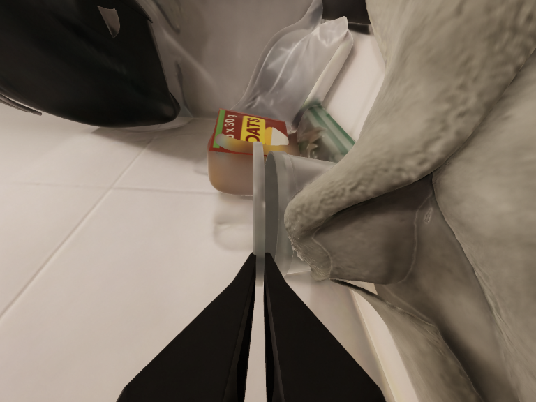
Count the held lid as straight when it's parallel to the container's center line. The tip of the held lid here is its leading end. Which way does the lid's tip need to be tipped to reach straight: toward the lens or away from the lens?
Away from the lens, by 3.3°.
